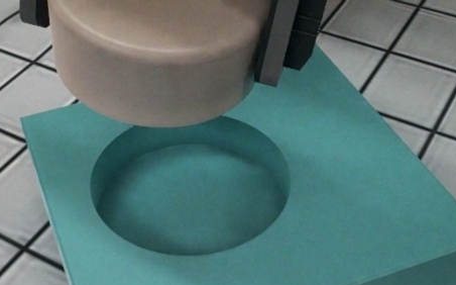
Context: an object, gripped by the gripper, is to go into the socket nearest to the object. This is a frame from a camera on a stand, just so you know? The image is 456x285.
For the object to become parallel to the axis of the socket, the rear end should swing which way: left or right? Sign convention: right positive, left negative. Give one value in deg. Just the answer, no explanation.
-6

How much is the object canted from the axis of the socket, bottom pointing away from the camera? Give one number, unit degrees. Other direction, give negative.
6

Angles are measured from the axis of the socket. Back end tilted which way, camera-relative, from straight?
Toward the camera.

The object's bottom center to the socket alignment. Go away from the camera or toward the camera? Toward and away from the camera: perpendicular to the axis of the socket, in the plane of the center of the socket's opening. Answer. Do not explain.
Toward

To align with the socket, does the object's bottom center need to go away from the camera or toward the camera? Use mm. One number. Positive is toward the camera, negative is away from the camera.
16

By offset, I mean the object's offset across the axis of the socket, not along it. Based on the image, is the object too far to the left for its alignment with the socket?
Yes

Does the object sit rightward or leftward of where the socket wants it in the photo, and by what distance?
Leftward, 8 mm
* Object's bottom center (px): (158, 53)
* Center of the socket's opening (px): (190, 176)
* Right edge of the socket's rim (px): (289, 170)
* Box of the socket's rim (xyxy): [90, 112, 290, 255]
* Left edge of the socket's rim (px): (90, 182)
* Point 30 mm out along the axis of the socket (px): (187, 106)
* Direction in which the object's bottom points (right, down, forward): [-0.08, 0.60, 0.79]

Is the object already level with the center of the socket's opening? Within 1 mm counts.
No
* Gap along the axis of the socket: 39 mm
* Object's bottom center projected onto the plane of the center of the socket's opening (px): (165, 147)
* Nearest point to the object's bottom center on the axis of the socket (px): (186, 82)
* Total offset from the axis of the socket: 17 mm
